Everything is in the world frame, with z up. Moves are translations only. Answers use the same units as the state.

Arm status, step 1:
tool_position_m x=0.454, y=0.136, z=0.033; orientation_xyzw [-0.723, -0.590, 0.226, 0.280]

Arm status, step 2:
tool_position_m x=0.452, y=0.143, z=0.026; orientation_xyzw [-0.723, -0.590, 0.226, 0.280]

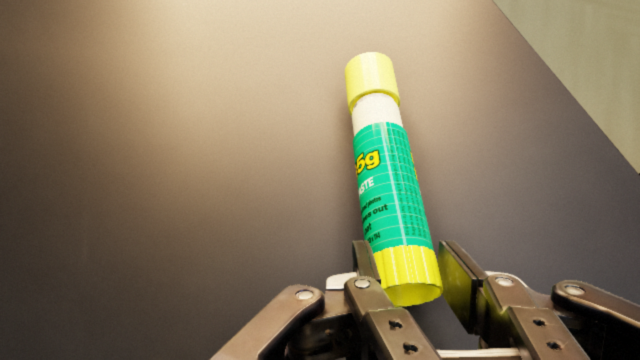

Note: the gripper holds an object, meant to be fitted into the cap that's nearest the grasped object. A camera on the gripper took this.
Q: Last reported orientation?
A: [-0.723, -0.590, 0.226, 0.280]
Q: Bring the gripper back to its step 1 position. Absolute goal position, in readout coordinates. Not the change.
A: x=0.454, y=0.136, z=0.033
